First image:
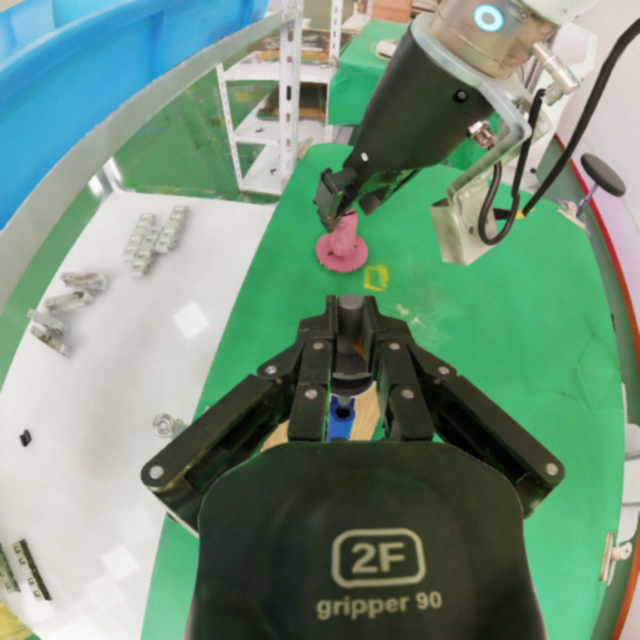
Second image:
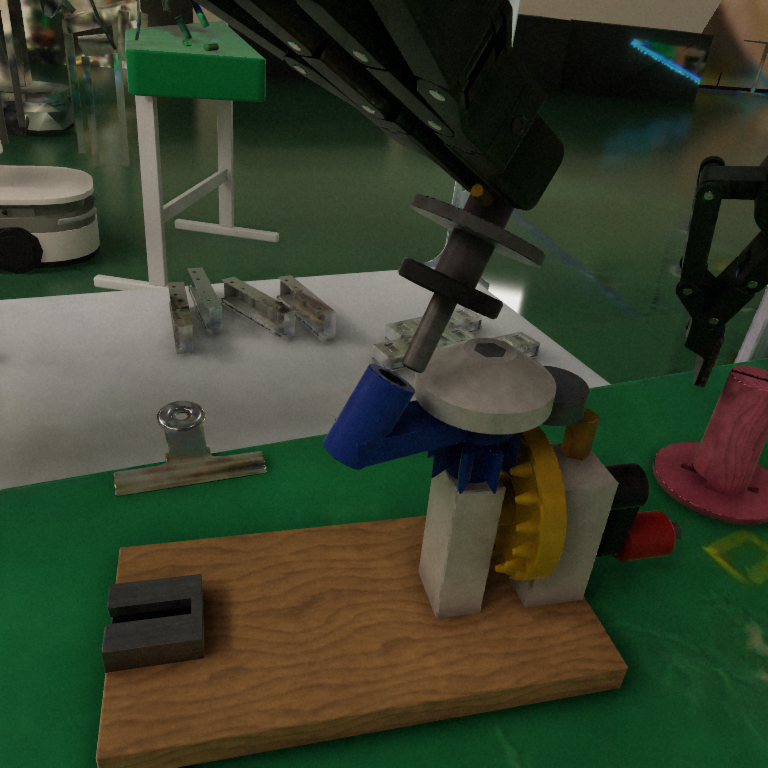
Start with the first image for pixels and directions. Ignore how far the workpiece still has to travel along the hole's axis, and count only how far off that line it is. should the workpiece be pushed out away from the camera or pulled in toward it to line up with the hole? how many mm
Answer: pulled in toward the camera, 5.0 mm

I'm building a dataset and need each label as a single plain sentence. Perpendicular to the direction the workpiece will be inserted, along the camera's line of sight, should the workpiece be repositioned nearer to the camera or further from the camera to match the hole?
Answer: It should be repositioned nearer to the camera.

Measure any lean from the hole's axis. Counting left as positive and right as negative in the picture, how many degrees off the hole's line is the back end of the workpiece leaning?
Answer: 5°

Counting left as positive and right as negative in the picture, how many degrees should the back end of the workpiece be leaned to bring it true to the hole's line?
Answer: -5°

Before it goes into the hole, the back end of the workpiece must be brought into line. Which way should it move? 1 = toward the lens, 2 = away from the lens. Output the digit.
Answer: 2

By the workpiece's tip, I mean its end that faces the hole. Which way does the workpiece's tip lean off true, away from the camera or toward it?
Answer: Away

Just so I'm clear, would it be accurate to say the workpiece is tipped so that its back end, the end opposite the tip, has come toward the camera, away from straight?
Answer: Yes
